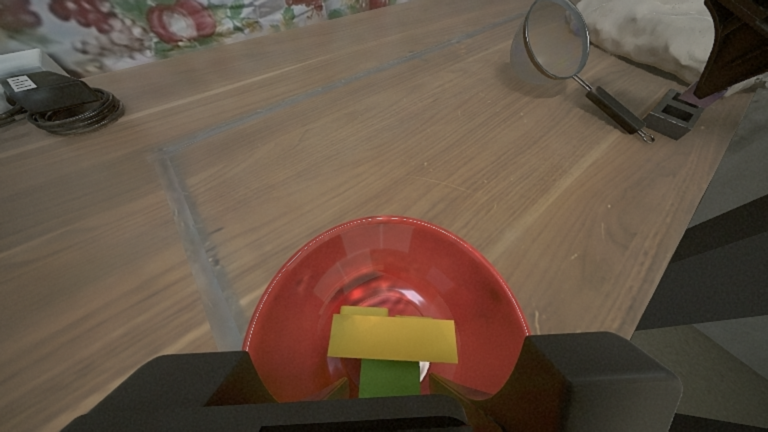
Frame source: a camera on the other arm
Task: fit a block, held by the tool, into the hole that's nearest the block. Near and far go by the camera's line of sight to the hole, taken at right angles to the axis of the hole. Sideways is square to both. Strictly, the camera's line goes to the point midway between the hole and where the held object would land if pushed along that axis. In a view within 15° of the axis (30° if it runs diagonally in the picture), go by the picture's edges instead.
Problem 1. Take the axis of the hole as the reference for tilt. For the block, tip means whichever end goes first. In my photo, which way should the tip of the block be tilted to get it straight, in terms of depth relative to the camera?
Toward the camera
